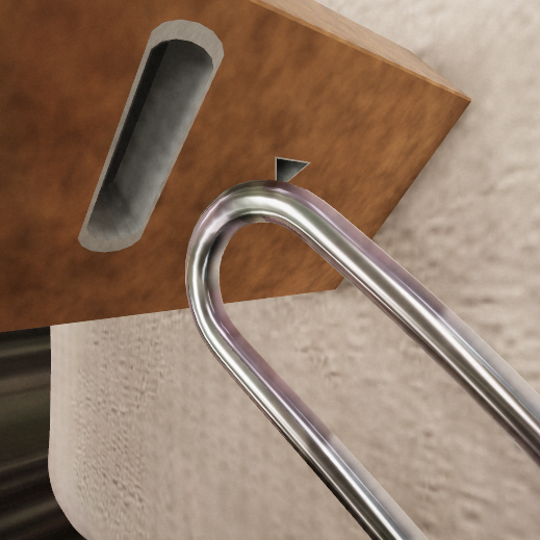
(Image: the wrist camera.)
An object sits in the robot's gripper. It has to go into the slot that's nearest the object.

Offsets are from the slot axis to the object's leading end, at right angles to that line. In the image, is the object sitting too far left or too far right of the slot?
Right
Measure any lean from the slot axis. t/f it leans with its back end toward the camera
false
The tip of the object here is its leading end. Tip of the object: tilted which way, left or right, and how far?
9° to the left
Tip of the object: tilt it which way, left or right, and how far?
9° to the right
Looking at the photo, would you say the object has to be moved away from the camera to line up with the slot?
No
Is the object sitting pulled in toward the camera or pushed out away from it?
Pushed out away from the camera, 4.0 mm.
